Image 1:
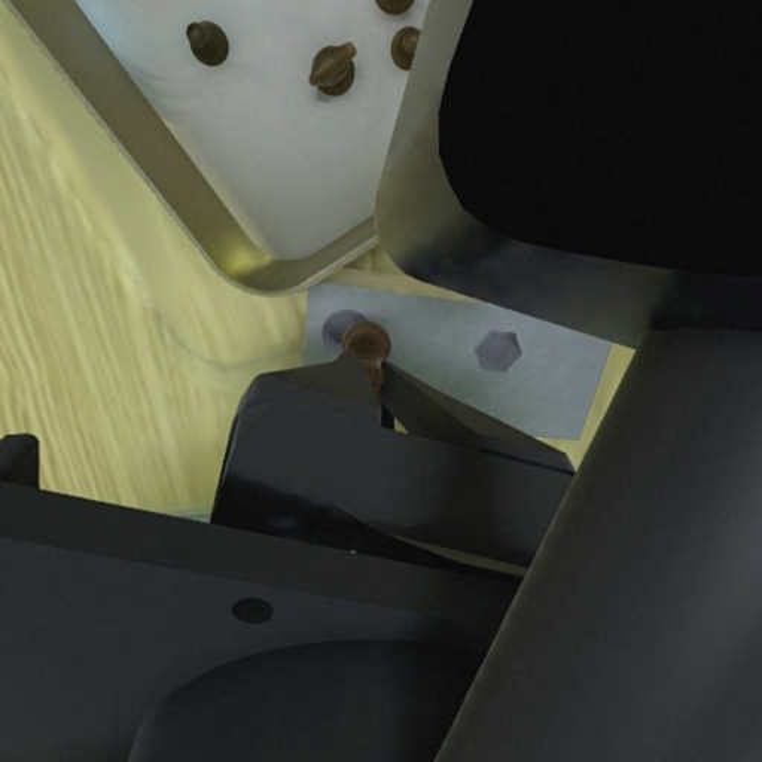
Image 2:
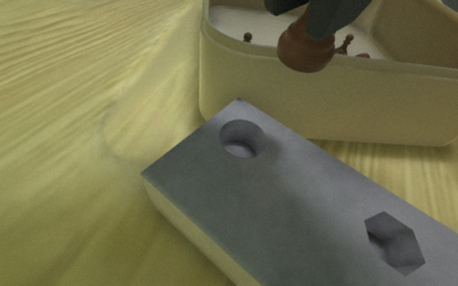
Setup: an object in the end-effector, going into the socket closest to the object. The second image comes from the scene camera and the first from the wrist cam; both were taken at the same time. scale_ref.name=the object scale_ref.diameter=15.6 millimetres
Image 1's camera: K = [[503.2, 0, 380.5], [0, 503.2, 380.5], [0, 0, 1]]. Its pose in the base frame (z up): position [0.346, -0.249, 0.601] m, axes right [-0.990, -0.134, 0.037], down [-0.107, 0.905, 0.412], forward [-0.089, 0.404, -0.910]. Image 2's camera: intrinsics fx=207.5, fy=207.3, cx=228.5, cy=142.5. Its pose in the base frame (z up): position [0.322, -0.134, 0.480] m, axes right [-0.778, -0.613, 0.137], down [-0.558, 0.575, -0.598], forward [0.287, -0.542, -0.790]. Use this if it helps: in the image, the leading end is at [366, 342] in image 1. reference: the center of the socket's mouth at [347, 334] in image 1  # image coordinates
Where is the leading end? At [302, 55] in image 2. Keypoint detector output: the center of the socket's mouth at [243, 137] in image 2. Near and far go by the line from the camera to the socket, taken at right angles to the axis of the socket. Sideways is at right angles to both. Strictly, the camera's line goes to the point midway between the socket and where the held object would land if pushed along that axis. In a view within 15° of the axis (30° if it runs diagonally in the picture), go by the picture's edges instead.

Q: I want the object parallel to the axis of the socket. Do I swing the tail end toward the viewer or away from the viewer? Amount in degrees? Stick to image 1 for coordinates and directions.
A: toward, 8.0 degrees

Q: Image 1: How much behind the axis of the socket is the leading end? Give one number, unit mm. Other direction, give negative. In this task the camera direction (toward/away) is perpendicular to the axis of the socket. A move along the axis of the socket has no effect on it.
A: -9.4

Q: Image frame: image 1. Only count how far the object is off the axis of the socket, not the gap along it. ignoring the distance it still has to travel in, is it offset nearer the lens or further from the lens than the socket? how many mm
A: nearer the lens, 9.4 mm
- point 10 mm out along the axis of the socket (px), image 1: [346, 342]
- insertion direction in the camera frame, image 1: [-0.04, -0.41, 0.91]
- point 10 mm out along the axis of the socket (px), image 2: [248, 120]
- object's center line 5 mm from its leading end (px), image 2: [308, 39]
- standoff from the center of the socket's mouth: 34.6 mm
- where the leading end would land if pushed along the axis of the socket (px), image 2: [268, 131]
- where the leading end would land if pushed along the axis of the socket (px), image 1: [365, 311]
